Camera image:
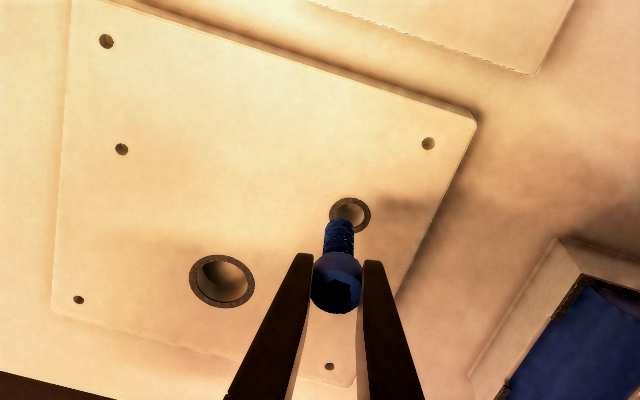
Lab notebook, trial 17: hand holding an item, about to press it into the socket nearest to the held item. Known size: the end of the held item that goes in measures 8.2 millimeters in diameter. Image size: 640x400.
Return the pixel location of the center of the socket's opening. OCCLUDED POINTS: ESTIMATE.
(349, 216)

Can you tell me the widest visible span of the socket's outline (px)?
29

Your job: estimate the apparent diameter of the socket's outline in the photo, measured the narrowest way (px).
25

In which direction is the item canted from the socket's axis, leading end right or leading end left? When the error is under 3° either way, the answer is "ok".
ok

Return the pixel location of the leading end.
(339, 230)

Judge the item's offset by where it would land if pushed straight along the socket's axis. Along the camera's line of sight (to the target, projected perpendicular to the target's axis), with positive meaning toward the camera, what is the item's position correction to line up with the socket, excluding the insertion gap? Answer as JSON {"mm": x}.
{"mm": -2}

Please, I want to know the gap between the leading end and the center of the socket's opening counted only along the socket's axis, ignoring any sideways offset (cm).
1.2

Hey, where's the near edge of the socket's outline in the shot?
(349, 203)

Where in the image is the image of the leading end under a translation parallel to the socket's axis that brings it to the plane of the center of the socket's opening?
(340, 210)

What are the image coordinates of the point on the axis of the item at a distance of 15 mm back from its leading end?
(338, 261)

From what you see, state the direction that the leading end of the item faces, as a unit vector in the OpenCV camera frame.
[0.06, -0.47, 0.88]

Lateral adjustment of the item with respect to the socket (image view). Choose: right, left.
Right

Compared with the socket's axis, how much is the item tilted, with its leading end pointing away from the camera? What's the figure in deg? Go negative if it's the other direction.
-0.5
